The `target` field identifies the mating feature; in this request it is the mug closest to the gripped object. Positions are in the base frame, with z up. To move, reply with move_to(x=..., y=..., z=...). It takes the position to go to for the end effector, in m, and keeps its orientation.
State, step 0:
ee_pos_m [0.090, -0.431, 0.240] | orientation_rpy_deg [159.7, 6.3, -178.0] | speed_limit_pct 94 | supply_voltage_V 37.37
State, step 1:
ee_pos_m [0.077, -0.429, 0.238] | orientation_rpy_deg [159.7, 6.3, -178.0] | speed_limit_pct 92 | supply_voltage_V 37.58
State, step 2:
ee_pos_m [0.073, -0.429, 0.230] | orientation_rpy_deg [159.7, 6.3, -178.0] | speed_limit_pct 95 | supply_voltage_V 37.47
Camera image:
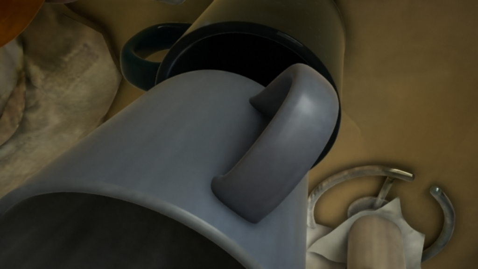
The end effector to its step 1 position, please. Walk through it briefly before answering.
Now at [0.073, -0.429, 0.230]
Move by [0.004, 0.000, 0.008]
x: 0.073 + 0.004 = 0.077
y: -0.429 + 0.000 = -0.429
z: 0.230 + 0.008 = 0.238
Answer: move_to(x=0.077, y=-0.429, z=0.238)
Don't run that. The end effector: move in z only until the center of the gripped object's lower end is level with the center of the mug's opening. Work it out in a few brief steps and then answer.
Now at [0.073, -0.429, 0.230]
Move by [0.000, 0.000, -0.031]
x: 0.073 + 0.000 = 0.073
y: -0.429 + 0.000 = -0.429
z: 0.230 - 0.031 = 0.199
Answer: move_to(x=0.073, y=-0.429, z=0.199)
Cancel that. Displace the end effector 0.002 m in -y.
move_to(x=0.073, y=-0.431, z=0.230)
